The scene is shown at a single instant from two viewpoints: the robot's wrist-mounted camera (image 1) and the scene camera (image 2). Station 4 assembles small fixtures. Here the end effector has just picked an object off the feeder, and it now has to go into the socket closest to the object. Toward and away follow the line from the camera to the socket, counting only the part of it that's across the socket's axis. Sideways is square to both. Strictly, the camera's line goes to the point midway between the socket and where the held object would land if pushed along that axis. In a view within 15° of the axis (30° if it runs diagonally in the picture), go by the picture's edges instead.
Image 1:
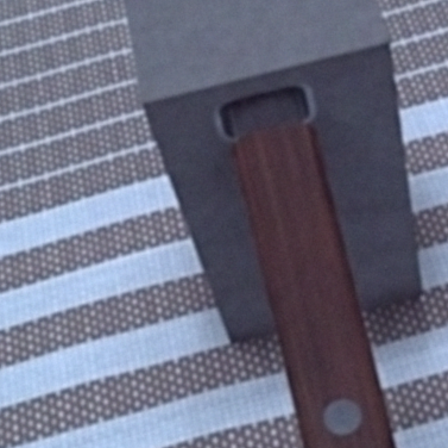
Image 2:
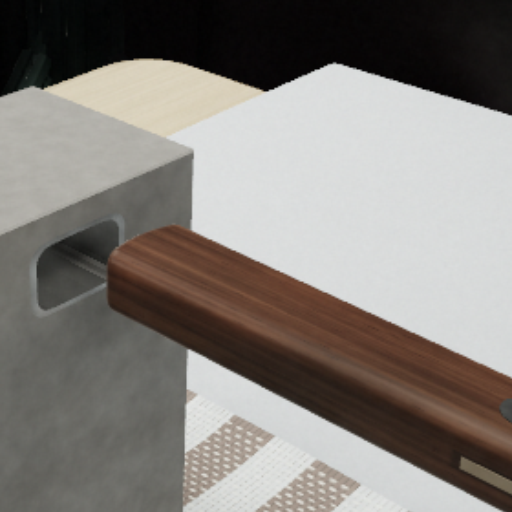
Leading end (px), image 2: [135, 261]
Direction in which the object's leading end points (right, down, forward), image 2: [-0.66, -0.30, 0.69]
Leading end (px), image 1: [273, 140]
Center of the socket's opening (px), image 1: [264, 112]
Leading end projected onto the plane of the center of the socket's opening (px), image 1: [262, 94]
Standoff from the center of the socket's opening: 12 mm
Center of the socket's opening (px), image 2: [79, 264]
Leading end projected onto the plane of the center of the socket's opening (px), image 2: [80, 234]
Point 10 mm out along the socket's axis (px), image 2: [124, 287]

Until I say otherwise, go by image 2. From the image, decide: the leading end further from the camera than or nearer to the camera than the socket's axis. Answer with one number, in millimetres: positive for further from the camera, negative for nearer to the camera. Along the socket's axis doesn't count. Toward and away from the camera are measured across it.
-3

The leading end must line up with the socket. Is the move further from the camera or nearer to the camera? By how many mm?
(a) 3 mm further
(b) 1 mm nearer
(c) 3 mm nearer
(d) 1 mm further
a
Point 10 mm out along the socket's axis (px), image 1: [274, 150]

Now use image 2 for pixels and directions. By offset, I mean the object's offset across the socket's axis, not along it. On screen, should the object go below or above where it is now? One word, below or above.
below

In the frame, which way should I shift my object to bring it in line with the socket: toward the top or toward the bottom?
bottom
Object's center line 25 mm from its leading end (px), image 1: [300, 247]

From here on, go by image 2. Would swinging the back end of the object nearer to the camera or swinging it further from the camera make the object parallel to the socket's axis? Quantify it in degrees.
0°

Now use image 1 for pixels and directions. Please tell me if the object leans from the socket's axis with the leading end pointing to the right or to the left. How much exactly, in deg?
0°

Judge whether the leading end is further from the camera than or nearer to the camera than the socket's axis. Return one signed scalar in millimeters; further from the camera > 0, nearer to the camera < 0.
-5

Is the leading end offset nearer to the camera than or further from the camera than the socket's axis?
Nearer
